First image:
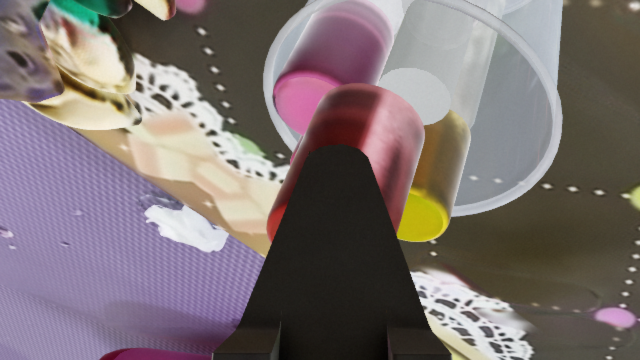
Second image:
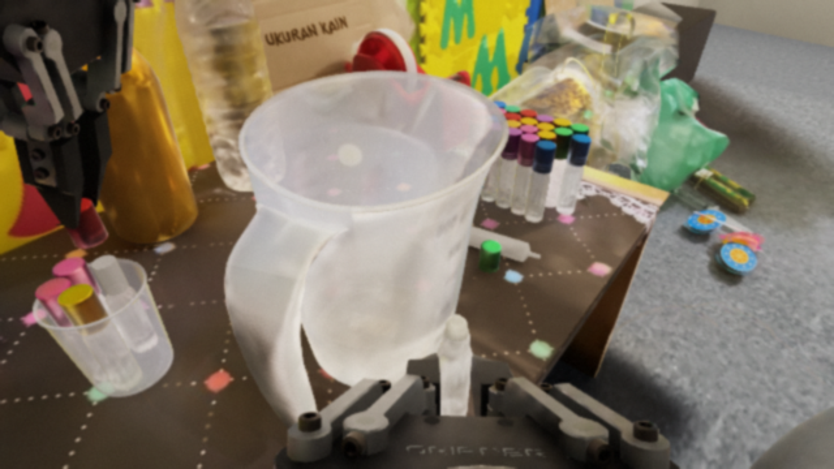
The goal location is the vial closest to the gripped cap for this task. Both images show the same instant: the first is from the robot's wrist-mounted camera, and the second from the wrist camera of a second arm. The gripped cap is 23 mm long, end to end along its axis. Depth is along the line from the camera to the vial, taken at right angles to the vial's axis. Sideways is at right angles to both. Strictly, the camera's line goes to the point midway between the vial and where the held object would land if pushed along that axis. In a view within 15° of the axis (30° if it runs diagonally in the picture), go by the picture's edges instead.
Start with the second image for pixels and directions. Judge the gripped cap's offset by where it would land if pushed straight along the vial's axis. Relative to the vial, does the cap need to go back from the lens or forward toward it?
Forward toward the lens, 6.1 mm.

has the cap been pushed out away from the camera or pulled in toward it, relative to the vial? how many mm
pushed out away from the camera, 6.1 mm

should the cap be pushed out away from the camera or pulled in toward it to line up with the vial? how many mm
pulled in toward the camera, 6.1 mm
